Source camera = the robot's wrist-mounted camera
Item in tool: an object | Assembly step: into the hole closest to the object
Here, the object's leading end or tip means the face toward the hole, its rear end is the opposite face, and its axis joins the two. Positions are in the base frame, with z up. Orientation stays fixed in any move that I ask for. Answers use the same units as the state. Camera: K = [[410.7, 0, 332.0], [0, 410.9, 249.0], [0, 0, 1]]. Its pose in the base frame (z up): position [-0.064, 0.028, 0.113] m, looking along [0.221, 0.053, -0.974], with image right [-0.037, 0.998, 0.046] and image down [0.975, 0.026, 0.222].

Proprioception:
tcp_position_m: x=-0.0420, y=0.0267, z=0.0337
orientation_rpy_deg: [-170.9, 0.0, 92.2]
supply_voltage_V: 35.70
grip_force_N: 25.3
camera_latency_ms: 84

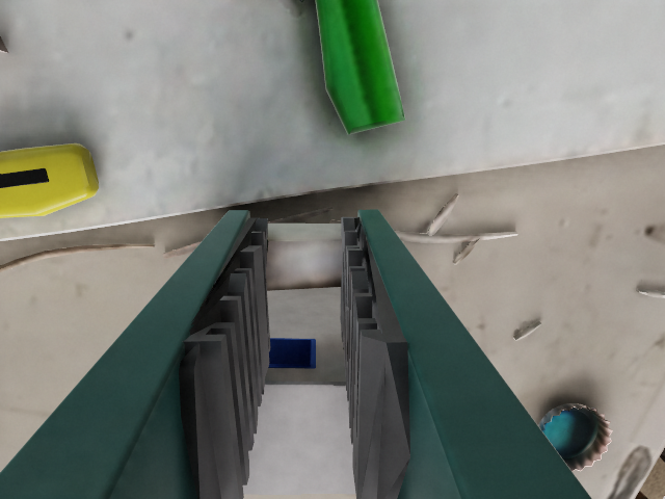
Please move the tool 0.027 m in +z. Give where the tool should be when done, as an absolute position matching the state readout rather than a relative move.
x=-0.0420, y=0.0267, z=0.0607
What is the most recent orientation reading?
[-170.9, 0.0, 92.2]
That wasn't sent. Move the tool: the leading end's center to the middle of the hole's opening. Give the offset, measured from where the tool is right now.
x=0.0170, y=-0.0085, z=-0.0006
